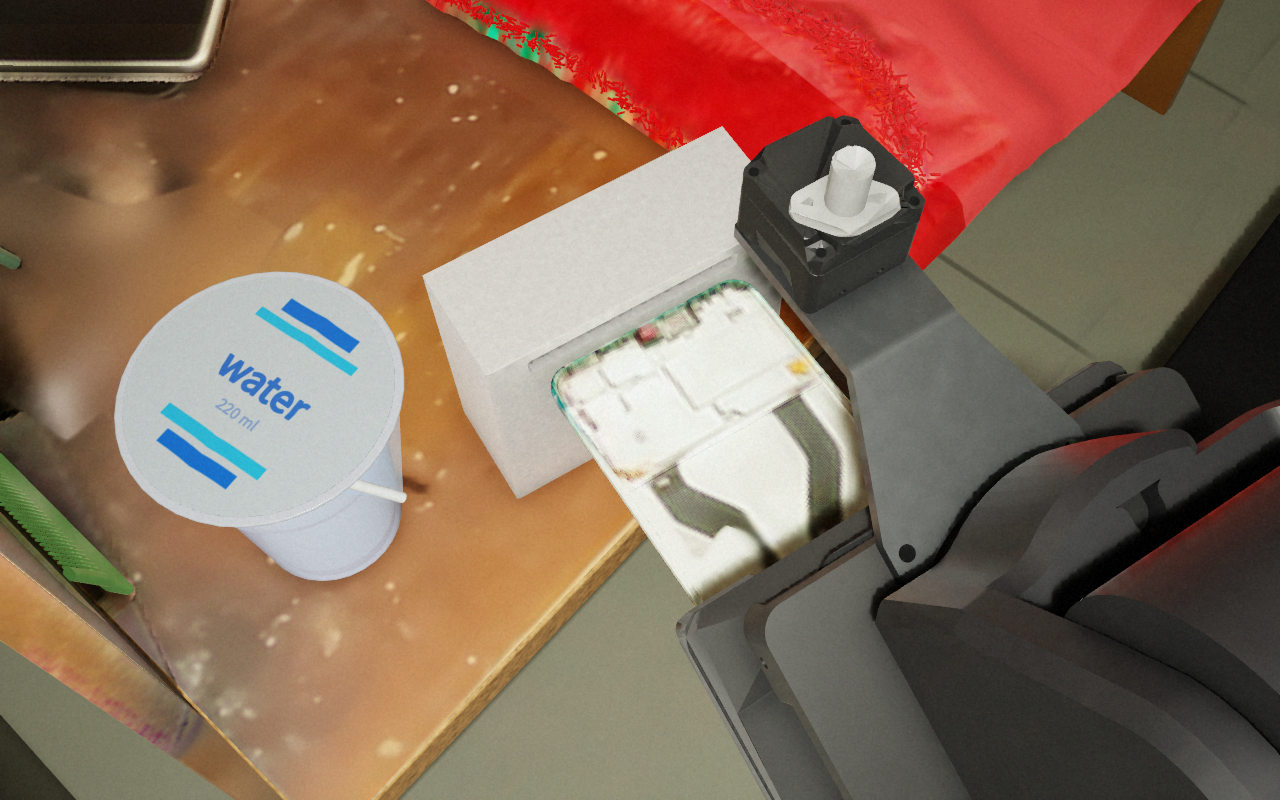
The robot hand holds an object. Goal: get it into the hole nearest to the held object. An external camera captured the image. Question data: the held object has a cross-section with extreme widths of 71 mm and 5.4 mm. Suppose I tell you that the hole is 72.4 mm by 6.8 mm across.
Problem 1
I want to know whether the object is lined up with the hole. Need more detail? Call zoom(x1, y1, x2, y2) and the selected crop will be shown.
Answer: zoom(450, 160, 850, 560)
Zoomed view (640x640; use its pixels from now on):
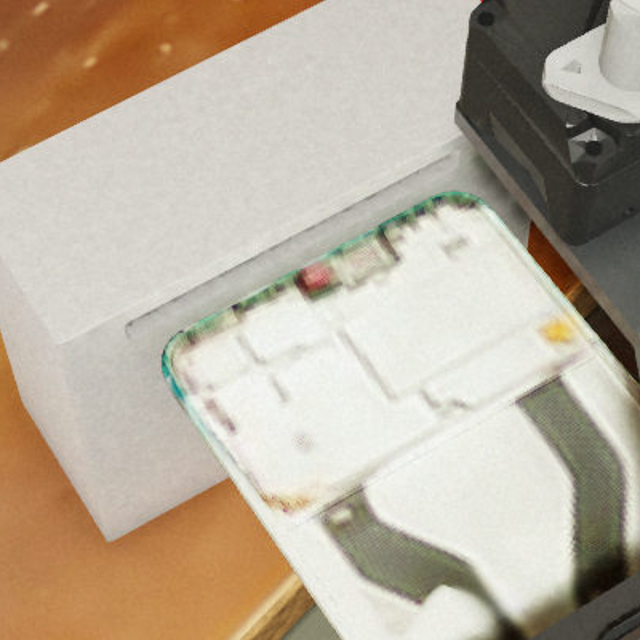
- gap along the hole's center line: 1.0 mm
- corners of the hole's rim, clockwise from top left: [124, 324], [460, 147], [458, 167], [127, 342]

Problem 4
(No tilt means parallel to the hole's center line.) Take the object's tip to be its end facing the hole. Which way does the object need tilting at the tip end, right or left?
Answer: Right

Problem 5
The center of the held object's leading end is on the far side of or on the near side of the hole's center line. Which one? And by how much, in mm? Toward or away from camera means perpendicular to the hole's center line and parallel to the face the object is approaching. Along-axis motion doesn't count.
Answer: far side, 9.0 mm

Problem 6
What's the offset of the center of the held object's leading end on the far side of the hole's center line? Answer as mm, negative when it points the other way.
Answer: 9.0
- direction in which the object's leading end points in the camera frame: [-0.52, -0.71, 0.47]

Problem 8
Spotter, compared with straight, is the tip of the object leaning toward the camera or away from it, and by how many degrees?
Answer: Away from the camera, 4°

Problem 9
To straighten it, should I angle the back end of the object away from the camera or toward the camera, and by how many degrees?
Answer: Away from the camera, 4 degrees
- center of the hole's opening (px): [295, 244]
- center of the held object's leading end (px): [309, 267]
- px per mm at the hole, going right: 5.4
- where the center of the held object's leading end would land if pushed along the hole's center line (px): [306, 263]
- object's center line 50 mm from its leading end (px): [456, 460]
